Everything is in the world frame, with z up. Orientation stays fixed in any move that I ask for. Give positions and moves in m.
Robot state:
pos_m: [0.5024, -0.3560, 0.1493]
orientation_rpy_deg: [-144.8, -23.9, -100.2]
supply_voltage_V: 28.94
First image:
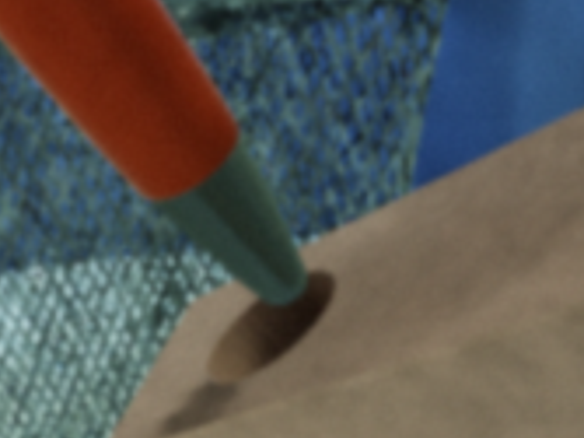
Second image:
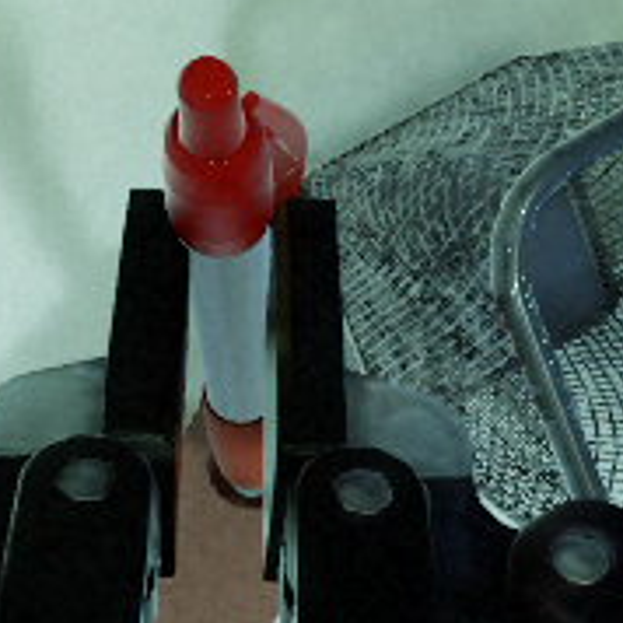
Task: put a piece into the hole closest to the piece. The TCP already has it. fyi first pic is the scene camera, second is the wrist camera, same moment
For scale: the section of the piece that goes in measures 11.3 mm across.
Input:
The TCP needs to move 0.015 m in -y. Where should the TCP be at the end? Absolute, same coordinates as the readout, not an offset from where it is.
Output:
[0.5024, -0.3710, 0.1493]

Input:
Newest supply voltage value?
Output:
28.94 V
